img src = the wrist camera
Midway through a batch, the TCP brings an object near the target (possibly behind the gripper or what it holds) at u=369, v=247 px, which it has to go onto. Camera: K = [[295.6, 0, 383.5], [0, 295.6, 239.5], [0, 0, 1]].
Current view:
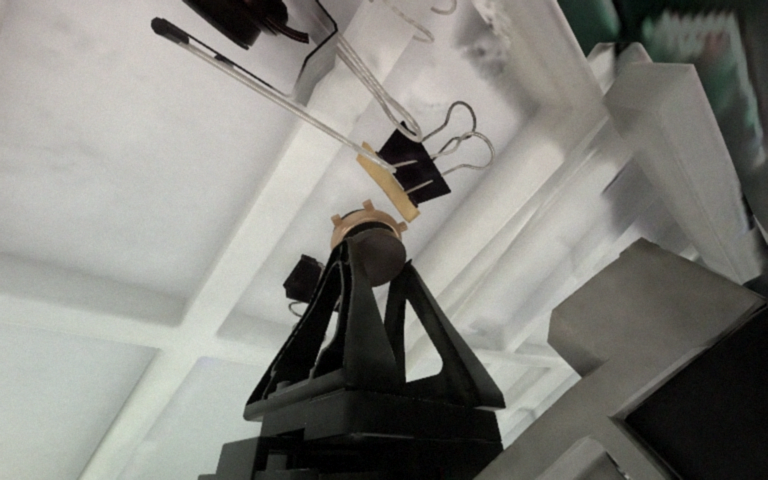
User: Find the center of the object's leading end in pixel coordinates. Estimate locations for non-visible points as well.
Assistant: (372, 255)

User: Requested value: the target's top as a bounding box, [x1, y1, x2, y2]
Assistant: [334, 217, 401, 275]

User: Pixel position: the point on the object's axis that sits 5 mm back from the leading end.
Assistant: (374, 260)

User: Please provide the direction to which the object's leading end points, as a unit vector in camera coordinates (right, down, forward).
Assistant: [-0.30, -0.54, 0.79]

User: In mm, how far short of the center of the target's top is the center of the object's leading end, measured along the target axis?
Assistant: 10.0 mm

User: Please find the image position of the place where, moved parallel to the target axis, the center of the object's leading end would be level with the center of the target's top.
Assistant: (367, 245)

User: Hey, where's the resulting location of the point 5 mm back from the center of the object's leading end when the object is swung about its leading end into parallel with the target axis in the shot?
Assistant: (374, 260)

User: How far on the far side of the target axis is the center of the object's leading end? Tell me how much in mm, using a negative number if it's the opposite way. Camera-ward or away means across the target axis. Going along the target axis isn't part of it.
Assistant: -2.3

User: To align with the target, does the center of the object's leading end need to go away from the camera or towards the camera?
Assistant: Away

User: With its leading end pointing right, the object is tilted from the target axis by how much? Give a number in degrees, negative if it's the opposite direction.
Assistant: +0.3

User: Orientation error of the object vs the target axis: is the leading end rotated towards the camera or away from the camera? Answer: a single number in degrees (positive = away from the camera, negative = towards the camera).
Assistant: -0.6
